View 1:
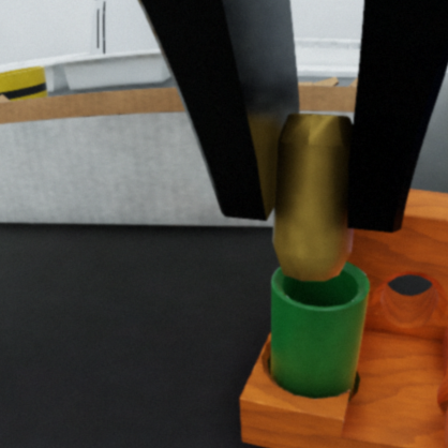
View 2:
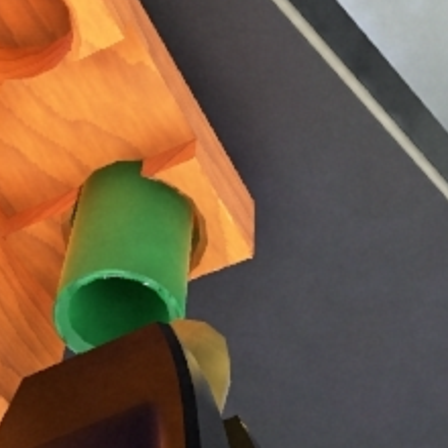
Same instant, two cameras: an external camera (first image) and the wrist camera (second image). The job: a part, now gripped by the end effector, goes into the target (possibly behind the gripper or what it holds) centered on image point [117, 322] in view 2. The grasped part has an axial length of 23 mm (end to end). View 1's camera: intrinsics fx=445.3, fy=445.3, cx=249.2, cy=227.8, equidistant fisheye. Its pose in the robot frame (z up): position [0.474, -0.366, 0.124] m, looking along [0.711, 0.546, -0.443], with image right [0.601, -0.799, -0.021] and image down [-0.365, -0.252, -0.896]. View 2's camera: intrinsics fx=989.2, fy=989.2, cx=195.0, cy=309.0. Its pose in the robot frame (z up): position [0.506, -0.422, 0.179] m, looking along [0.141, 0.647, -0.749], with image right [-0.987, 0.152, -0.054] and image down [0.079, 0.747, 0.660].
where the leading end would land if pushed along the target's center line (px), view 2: [197, 293]
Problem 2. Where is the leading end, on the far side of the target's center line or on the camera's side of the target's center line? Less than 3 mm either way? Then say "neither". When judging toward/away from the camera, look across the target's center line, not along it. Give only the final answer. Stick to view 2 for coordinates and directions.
camera's side
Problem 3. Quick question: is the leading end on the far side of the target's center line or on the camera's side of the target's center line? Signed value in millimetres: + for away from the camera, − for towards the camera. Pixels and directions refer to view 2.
-6.9
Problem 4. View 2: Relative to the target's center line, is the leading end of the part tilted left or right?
right
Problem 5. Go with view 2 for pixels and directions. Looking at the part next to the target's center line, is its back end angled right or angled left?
left
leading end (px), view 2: [194, 340]
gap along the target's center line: 9.0 mm
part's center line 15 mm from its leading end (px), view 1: [316, 171]
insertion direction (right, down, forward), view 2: [0.05, -0.66, 0.75]
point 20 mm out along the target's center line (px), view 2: [98, 432]
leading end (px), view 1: [309, 272]
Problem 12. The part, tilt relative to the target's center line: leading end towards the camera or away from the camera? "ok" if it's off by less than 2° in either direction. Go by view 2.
towards
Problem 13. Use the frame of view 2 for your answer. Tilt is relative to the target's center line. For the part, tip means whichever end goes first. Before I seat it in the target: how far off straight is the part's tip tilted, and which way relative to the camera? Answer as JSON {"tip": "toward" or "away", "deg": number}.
{"tip": "toward", "deg": 8}
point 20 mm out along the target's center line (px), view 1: [327, 175]
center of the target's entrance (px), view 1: [320, 279]
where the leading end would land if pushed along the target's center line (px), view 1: [306, 320]
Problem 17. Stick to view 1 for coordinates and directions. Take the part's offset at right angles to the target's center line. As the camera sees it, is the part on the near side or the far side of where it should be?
the near side
